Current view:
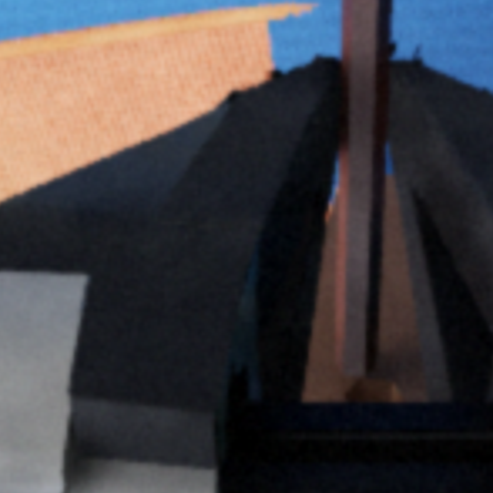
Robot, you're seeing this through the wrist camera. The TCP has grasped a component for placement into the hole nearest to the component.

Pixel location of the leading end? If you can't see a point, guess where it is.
(355, 365)
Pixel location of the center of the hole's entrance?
(373, 398)
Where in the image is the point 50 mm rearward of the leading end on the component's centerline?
(366, 102)
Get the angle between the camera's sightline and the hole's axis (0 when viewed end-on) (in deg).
47 deg
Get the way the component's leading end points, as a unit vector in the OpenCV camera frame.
[-0.01, 0.89, 0.45]
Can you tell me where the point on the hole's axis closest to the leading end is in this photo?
(374, 388)
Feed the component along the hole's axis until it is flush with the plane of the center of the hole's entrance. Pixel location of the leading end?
(355, 375)
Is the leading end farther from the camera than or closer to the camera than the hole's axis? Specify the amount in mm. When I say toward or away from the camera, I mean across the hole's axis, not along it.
Farther, 5.3 mm
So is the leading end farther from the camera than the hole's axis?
Yes
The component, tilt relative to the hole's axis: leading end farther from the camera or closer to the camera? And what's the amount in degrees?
Farther, 1 deg
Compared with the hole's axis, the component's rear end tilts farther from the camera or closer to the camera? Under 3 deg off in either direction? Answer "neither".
neither
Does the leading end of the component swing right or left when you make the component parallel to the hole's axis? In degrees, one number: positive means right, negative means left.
-1
